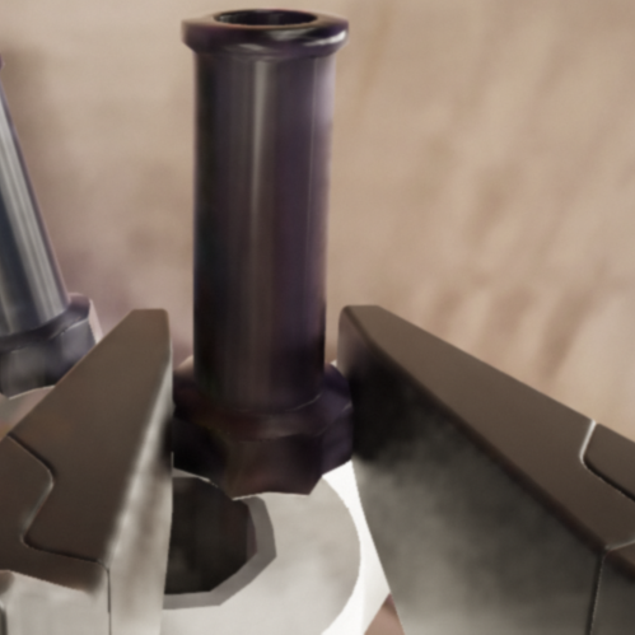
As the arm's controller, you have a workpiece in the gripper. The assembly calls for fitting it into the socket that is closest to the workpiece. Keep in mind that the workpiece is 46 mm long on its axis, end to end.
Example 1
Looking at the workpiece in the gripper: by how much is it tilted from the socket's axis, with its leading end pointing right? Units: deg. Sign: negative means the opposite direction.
+1

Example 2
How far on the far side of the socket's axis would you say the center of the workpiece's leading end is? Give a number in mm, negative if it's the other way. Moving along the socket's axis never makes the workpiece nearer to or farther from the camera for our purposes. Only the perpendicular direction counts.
-3

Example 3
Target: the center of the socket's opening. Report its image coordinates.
(166, 530)

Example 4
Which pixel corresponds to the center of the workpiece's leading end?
(257, 447)

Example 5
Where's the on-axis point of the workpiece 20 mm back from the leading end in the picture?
(260, 274)

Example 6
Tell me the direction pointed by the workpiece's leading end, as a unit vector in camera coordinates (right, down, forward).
[0.01, 0.96, 0.28]

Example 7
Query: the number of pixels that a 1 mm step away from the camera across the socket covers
5.8

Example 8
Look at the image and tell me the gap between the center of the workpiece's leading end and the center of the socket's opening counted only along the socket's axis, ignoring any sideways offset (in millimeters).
13

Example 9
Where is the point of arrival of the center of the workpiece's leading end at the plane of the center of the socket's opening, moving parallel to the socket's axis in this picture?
(253, 552)

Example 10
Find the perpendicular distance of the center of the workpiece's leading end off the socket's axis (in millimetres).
10
